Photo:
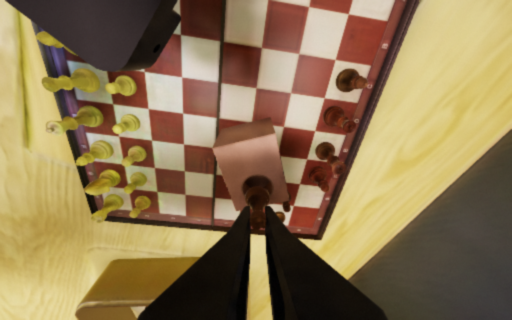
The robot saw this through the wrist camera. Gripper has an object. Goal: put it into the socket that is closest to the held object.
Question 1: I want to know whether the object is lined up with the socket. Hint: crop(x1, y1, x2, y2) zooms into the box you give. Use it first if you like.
crop(210, 140, 310, 240)
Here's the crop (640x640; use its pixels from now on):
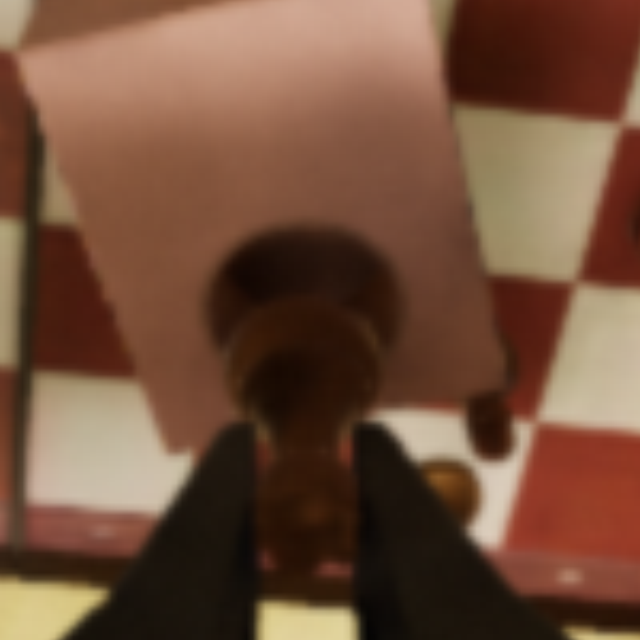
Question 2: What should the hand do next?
It's lined up and straight, so guide it straight in.
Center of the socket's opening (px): x=303, y=310
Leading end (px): x=303, y=358
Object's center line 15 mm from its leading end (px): x=305, y=459
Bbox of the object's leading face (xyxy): [226, 293, 380, 420]
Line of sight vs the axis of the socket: 35°
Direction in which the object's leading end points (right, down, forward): [-0.01, -0.43, 0.90]
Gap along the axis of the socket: 8 mm
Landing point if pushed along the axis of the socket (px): x=301, y=310
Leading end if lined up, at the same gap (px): x=305, y=359
